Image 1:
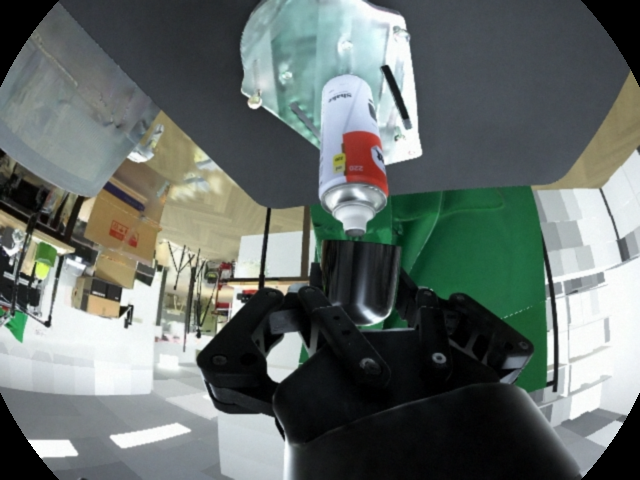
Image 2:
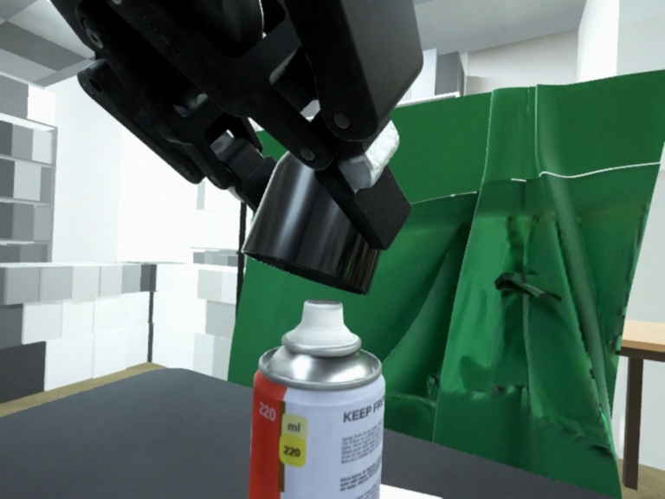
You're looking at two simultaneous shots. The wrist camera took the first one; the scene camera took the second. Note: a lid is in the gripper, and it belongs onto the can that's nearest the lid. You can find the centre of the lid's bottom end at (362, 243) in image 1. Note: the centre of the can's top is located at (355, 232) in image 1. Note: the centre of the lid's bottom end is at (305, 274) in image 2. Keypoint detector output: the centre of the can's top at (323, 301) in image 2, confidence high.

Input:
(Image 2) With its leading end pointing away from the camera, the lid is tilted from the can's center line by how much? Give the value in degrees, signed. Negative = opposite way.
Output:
-9.2

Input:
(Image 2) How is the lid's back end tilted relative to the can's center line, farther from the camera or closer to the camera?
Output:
Farther

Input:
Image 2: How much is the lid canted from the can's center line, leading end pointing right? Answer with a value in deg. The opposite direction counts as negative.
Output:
-16.3

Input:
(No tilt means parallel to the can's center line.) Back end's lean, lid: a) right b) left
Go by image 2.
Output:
a

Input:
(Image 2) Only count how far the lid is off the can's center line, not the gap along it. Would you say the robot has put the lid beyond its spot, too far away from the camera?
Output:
No
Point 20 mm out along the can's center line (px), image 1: (355, 260)
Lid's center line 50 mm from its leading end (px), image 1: (354, 318)
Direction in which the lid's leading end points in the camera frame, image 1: [0.10, -0.99, 0.05]
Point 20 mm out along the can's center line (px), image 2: (325, 252)
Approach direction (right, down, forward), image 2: [-0.05, 1.00, 0.00]
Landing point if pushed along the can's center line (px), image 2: (304, 301)
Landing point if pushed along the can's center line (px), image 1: (361, 228)
